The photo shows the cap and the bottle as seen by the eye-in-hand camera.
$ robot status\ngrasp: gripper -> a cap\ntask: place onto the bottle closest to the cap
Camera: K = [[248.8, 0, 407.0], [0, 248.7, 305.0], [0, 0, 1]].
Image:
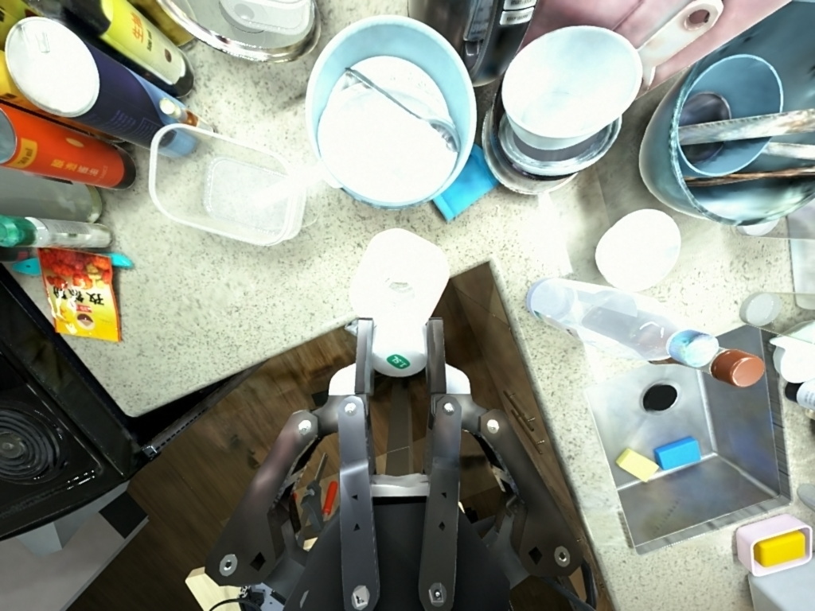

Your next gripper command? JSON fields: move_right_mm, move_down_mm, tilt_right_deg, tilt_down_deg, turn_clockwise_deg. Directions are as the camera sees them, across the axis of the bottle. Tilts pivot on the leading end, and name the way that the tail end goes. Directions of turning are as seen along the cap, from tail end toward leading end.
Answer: {"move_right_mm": 0.4, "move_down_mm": -15.1, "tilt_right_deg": 0, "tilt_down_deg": -29, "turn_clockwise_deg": 0}
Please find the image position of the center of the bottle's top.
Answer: x=399, y=297
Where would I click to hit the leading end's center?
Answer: x=399, y=330
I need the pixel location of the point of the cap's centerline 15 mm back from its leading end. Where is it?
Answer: x=398, y=351
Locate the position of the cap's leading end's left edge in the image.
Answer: x=371, y=330
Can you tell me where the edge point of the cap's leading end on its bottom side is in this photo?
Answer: x=399, y=348
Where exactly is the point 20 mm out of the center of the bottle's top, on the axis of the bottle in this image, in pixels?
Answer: x=399, y=303
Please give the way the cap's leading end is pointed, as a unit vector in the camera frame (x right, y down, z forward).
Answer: [-0.02, -0.66, 0.75]
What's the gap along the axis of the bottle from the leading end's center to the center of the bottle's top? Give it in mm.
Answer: Hard to tell when looking along the axis: roughly 20 to 37 mm. A side view would settle it.
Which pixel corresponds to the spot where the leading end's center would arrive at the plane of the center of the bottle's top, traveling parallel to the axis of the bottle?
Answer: x=399, y=319
